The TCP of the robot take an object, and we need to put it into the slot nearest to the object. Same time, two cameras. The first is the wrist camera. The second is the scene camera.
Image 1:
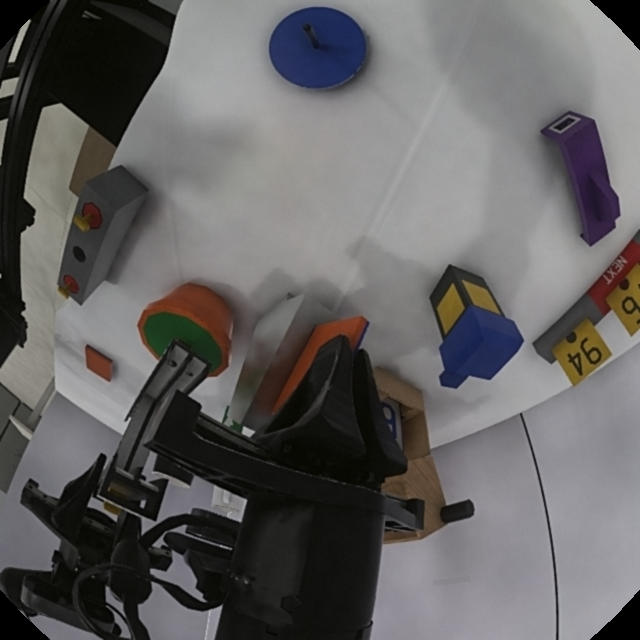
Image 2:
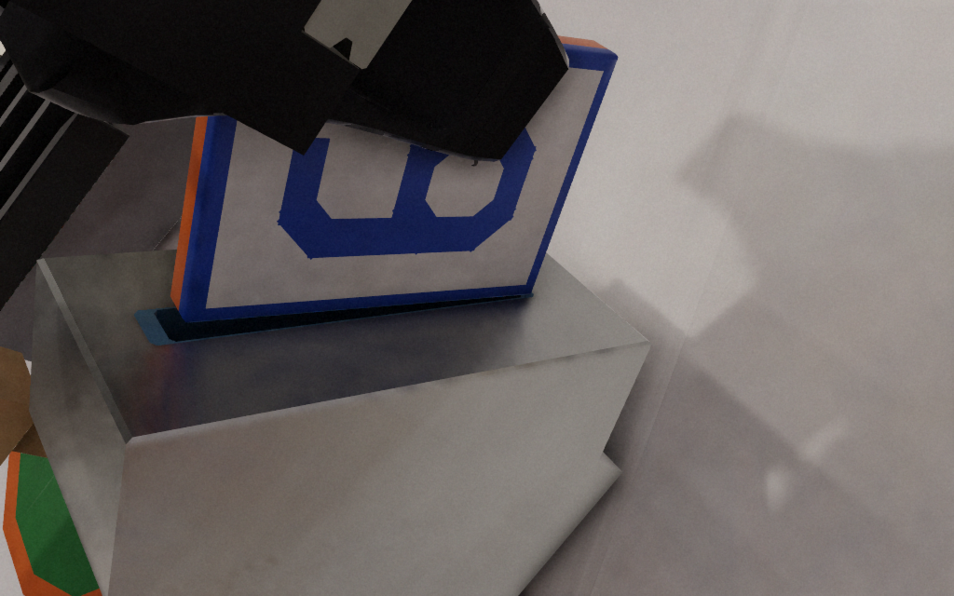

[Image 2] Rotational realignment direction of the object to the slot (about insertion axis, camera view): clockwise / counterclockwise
counterclockwise
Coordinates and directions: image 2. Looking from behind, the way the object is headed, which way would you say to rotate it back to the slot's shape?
Counterclockwise.
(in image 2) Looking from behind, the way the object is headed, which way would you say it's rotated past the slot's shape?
Clockwise.
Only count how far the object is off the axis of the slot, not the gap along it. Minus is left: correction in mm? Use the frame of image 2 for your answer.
-1.6 mm
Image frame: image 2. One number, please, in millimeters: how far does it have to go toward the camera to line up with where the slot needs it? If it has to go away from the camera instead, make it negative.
+2.4 mm
